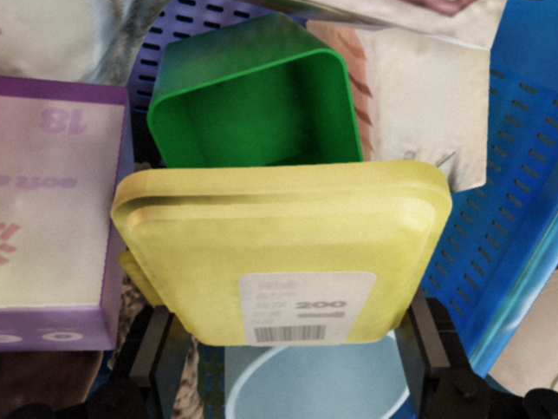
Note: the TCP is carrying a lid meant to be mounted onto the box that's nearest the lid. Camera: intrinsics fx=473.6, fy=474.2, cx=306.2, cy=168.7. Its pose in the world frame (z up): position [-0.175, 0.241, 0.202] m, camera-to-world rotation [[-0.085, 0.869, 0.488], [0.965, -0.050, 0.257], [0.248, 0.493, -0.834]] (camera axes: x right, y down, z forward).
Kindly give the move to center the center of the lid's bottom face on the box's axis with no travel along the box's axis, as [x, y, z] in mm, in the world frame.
[0.6, 9.1, 0.0]
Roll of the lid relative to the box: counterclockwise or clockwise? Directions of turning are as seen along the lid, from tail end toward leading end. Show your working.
Across its leading end, its midline runs from (129, 266) to (419, 260)
Matched to the box, that would run from (138, 275) to (421, 251)
So it's rolled about 9° clockwise
So: clockwise
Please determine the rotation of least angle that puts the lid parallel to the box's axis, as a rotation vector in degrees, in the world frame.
[-11, -24, 0]
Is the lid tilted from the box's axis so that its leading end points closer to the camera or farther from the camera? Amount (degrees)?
20° closer
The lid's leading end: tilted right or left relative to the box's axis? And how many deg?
17° right
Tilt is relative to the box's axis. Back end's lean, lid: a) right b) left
b
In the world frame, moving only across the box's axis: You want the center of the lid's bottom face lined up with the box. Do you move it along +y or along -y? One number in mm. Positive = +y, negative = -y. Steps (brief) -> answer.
Move right ≈ 8.5 mm, along [-0.31, 0.95, 0.00]
Move farther from the camera ≈ 3.4 mm, along [0.95, 0.31, 0.00]
y: 8.5 × 0.95 + 3.4 × 0.31 = 9.1 mm
So: +9.1
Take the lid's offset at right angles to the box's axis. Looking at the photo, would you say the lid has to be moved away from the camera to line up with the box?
Yes
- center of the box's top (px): (274, 179)
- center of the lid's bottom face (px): (274, 263)
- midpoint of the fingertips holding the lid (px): (292, 305)
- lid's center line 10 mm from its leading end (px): (273, 299)
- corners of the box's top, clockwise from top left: (135, 102), (342, 39), (377, 235), (221, 289)
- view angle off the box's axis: 33°
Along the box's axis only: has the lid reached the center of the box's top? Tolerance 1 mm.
no
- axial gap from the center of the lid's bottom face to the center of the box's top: 45.2 mm
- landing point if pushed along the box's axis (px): (249, 179)
